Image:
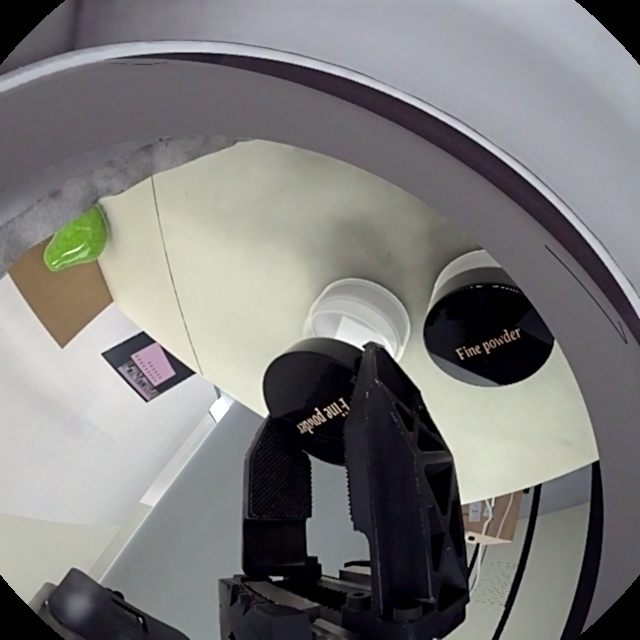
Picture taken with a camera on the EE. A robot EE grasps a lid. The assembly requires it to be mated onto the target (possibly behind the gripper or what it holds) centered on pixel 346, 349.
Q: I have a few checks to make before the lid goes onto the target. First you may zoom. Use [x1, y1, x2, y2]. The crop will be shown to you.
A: [180, 190, 520, 530]
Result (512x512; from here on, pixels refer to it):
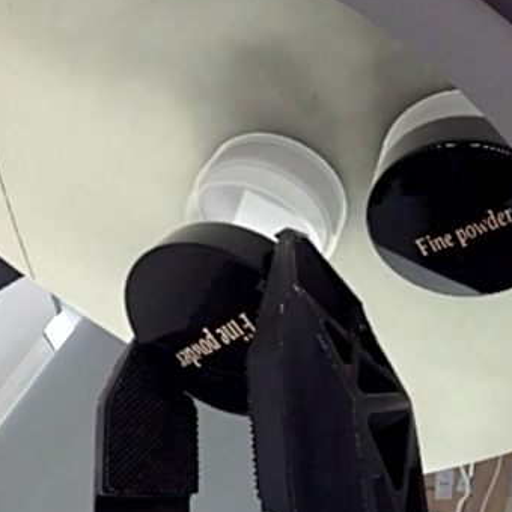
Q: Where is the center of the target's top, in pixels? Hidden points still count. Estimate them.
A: [250, 240]
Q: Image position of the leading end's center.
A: [234, 314]
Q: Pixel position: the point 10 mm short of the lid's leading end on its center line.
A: [215, 339]
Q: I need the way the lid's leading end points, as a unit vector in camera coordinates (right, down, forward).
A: [0.48, -0.37, 0.79]
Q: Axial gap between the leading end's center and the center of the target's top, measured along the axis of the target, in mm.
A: 33.0 mm
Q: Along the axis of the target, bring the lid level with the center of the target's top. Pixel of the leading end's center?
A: [282, 225]
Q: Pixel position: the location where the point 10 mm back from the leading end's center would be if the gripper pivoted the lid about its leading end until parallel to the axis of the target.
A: [216, 347]
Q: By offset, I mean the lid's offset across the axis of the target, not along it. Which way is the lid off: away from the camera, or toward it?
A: toward
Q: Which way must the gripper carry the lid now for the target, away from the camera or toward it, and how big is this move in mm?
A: Away from the camera, 13.5 mm.
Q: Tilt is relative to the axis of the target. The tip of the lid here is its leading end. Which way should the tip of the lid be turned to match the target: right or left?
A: Left
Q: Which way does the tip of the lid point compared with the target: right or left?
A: Right
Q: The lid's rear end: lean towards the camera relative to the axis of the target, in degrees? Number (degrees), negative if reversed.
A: 16
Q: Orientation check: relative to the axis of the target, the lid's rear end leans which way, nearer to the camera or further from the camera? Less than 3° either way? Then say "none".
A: Nearer
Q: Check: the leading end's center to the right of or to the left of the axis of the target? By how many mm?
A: 6.4 mm right
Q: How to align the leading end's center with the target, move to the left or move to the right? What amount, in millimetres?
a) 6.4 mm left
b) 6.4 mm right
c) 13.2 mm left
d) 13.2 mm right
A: a
